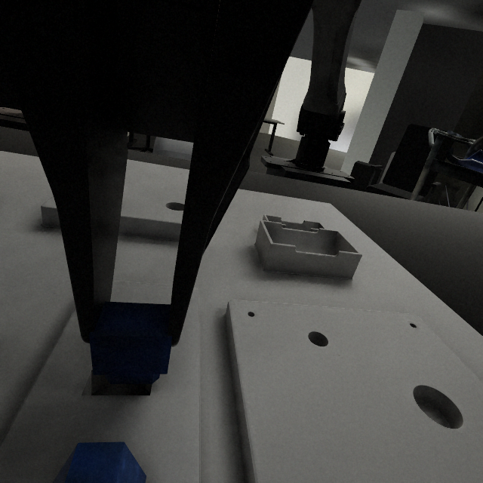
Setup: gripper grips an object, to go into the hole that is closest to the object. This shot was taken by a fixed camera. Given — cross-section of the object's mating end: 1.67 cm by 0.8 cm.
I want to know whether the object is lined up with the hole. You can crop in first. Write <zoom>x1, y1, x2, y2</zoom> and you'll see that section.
<zoom>70, 270, 220, 420</zoom>
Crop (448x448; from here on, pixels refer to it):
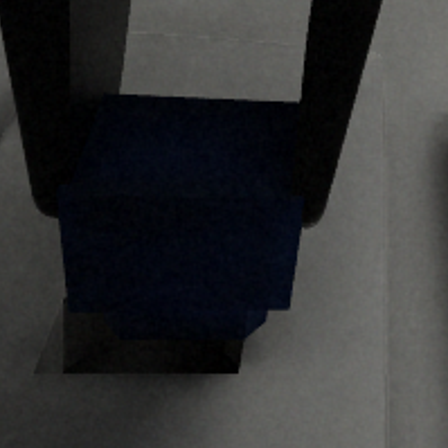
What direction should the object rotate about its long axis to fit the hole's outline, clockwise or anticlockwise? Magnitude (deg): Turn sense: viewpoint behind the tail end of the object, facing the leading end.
Clockwise, 1°
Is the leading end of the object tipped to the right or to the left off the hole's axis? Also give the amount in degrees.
Right, 1°
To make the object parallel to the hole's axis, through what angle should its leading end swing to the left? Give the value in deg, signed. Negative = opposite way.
1
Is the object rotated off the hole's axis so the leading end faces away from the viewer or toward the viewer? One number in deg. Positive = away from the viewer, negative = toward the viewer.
6
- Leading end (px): (189, 305)
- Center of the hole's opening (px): (151, 325)
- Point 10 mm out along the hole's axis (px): (153, 260)
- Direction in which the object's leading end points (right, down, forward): [-0.21, 0.82, 0.53]
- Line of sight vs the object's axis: 32°
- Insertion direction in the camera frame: [-0.20, 0.88, 0.43]
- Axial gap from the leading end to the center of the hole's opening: 3 mm
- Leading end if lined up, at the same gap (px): (152, 304)
